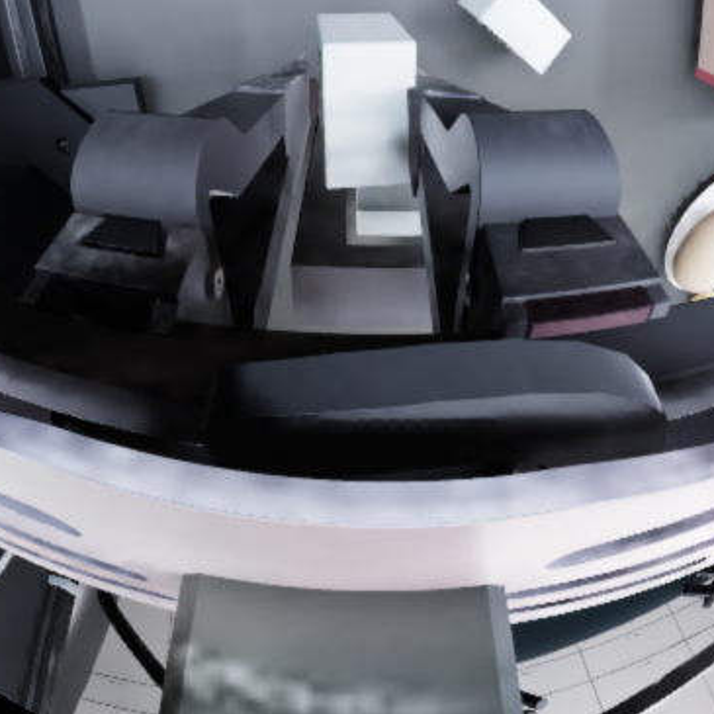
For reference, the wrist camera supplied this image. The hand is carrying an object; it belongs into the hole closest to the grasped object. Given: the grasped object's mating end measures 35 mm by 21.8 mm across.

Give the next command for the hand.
Twist the object 6.7 deg clockwise, as seen from its back end. Shift the object 10.4 mm to the right and 2.4 mm further from the camera. Then push it straight in.

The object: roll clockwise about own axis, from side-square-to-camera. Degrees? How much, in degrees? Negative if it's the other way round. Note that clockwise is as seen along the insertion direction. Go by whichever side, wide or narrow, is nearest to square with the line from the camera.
-6.8

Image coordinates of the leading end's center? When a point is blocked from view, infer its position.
(360, 156)

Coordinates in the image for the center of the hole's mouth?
(396, 199)

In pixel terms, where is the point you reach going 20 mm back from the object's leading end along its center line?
(360, 87)

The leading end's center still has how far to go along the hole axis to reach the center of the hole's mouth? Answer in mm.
14.6 mm

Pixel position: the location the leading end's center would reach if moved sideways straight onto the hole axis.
(399, 154)

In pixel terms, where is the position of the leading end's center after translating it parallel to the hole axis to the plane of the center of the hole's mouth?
(359, 201)
